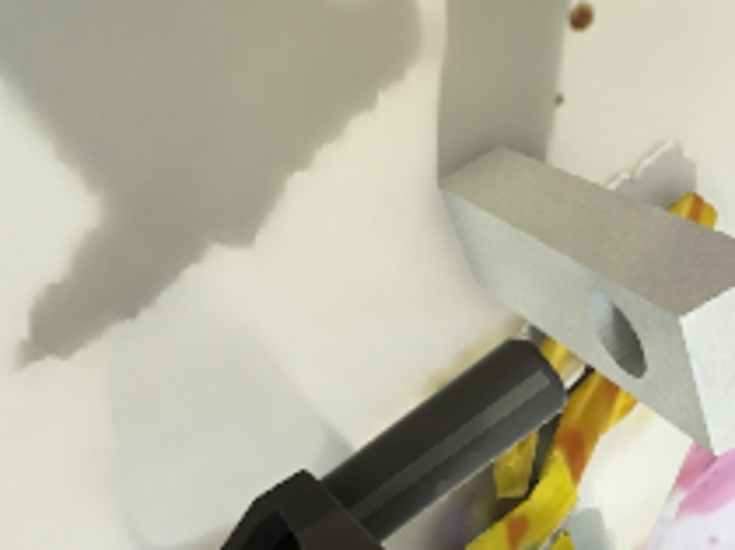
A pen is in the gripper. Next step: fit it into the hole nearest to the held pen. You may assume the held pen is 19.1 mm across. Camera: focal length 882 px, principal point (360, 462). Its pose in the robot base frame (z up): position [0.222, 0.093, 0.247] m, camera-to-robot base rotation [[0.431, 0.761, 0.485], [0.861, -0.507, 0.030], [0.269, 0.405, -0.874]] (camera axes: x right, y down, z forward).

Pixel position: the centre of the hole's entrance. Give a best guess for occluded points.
(616, 335)
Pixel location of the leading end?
(546, 365)
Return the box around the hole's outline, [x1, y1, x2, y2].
[588, 292, 646, 377]
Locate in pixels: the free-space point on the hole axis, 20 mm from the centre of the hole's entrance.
(535, 383)
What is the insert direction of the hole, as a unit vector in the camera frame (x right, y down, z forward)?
[0.86, -0.51, 0.03]
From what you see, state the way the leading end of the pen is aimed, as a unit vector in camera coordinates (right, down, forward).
[0.80, -0.60, -0.11]
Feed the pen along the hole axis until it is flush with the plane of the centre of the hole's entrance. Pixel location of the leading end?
(612, 325)
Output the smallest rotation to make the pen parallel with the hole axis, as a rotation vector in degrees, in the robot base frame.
[-4, 0, -9]
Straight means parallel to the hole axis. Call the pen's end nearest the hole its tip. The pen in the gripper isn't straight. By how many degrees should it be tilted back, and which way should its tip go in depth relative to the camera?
8°, tip away from the camera
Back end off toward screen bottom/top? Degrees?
Toward screen bottom, 6°
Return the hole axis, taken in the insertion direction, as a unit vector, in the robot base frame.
[0.00, 1.00, 0.00]
